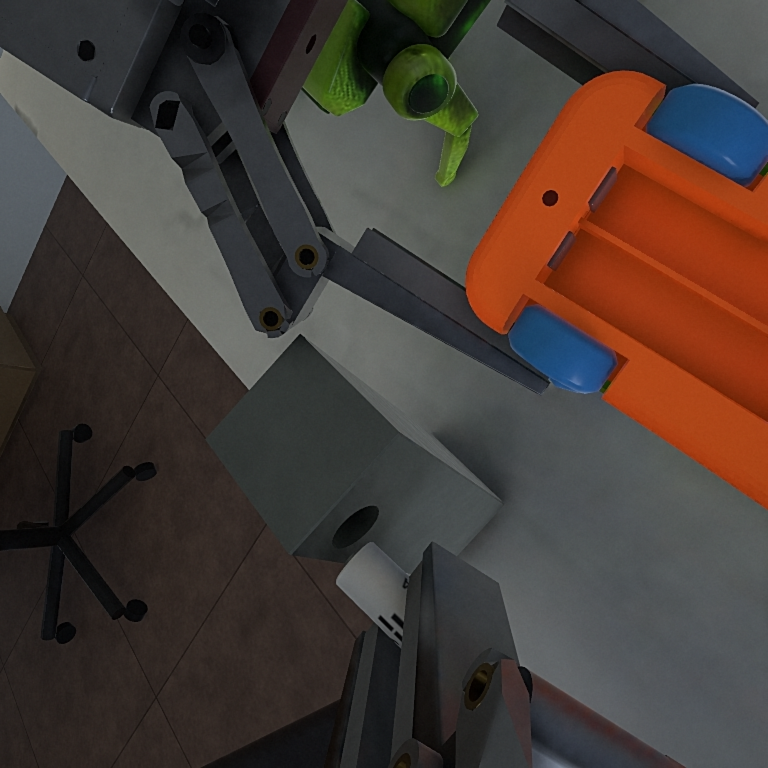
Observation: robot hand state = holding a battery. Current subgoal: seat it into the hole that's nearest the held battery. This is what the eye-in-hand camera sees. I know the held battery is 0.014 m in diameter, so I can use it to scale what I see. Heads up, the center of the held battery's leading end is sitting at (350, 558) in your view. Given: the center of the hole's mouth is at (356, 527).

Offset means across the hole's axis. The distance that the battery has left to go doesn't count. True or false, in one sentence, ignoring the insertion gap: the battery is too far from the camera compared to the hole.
True, it is too far from the camera.
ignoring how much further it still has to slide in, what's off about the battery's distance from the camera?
it's too far
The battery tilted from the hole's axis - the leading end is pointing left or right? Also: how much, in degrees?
left, 7.0°
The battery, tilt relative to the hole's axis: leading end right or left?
left
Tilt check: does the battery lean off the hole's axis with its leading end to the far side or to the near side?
near side
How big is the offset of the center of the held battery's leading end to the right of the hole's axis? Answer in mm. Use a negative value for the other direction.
-6.1
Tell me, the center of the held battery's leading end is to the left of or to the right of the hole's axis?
left
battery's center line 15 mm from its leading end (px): (392, 599)
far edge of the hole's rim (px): (362, 536)
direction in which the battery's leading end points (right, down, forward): [-0.74, -0.61, 0.28]
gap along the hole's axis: 3.6 mm
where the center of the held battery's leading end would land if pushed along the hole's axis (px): (342, 548)
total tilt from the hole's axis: 15.5°
